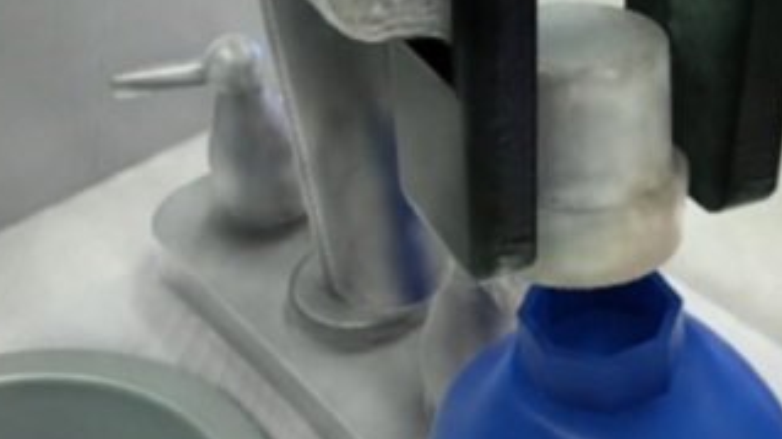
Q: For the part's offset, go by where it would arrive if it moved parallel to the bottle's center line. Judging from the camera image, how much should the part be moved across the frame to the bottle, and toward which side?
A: 2 mm toward the right

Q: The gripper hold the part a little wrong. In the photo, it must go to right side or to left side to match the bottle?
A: Right side

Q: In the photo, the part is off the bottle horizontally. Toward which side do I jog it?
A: The right side

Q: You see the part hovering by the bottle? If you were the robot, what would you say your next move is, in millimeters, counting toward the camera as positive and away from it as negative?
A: -2 mm

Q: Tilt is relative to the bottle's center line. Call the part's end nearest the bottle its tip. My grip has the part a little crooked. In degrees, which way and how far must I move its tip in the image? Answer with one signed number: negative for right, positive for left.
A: -6°

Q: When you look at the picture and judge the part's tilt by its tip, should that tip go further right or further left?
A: The tip should go further right.

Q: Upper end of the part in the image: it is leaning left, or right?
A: right

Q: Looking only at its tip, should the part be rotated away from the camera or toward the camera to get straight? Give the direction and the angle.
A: Away from the camera, 6°

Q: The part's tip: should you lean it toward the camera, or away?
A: away
